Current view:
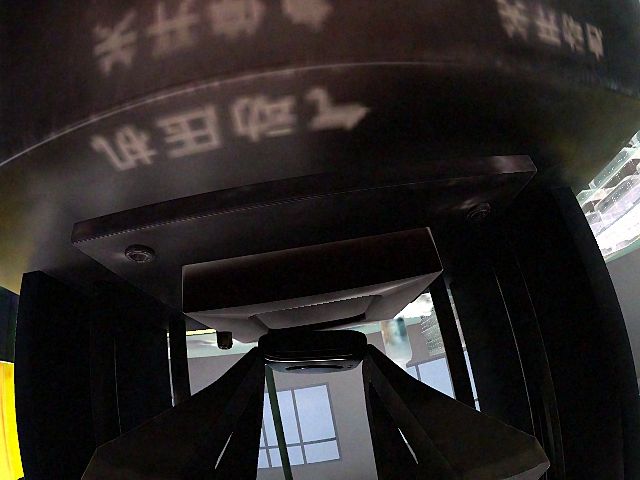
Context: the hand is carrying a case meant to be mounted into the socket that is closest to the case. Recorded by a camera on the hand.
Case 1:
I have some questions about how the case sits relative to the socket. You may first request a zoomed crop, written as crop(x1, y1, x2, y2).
crop(210, 230, 450, 470)
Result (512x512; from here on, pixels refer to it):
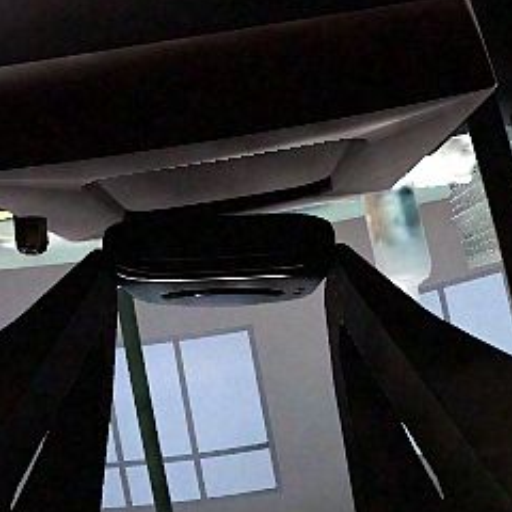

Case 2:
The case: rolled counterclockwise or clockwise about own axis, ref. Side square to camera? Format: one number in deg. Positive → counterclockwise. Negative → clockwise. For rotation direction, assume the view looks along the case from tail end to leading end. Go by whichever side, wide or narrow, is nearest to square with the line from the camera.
1.6

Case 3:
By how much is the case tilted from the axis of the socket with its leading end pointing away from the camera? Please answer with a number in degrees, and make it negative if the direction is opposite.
5.2

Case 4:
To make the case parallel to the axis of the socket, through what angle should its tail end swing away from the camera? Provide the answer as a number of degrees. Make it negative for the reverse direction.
5.2

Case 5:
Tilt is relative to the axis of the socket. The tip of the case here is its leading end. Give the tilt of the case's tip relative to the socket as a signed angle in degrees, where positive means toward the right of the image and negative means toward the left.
+7.5°

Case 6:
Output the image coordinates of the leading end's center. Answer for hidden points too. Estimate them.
(220, 241)

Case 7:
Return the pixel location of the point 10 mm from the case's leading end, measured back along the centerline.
(222, 293)

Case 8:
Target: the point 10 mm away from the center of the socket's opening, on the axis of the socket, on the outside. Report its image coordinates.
(238, 243)

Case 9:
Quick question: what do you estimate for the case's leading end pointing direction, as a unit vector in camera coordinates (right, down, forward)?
[-0.04, -0.86, 0.51]

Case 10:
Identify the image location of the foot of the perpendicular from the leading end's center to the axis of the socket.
(236, 237)

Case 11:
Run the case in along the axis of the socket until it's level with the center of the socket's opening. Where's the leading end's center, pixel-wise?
(213, 196)
